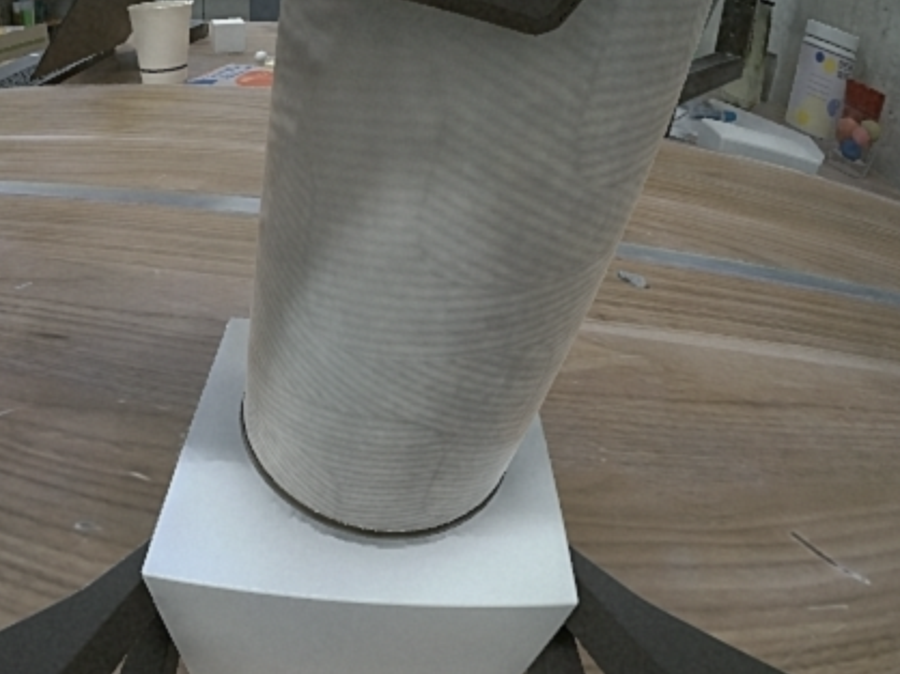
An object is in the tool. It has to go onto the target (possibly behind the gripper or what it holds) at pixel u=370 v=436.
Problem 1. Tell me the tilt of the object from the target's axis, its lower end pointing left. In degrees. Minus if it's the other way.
7
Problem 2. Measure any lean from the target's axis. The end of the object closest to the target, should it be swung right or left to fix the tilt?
It should be swung right.
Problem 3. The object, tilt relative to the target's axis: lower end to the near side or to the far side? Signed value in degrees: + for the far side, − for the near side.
1
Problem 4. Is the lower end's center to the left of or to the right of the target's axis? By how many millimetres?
right, 1.0 mm
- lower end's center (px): (377, 422)
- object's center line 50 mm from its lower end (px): (452, 154)
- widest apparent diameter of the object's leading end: 272 px
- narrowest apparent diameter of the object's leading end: 200 px
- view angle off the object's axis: 44 degrees
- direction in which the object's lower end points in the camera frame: [-0.15, 0.80, 0.59]
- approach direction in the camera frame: [-0.03, 0.82, 0.57]
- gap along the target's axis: 3.3 mm
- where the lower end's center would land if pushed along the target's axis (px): (376, 435)
